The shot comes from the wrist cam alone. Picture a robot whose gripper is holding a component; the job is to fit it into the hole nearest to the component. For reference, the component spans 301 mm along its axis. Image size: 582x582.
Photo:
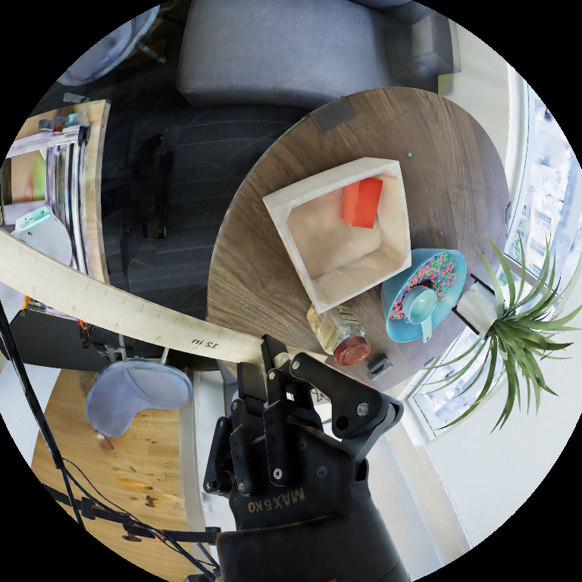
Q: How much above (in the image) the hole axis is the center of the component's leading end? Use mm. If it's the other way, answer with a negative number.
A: -3.2

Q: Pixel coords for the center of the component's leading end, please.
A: [317, 364]

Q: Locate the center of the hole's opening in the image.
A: [378, 370]

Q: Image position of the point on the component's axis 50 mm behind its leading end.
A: [291, 360]

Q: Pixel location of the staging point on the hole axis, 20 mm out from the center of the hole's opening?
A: [375, 369]

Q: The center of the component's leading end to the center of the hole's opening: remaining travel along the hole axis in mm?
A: Hard to tell from nearly end-on: probably 224 to 273 mm. A side view would settle it.

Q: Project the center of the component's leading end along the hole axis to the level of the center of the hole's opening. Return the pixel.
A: [375, 371]
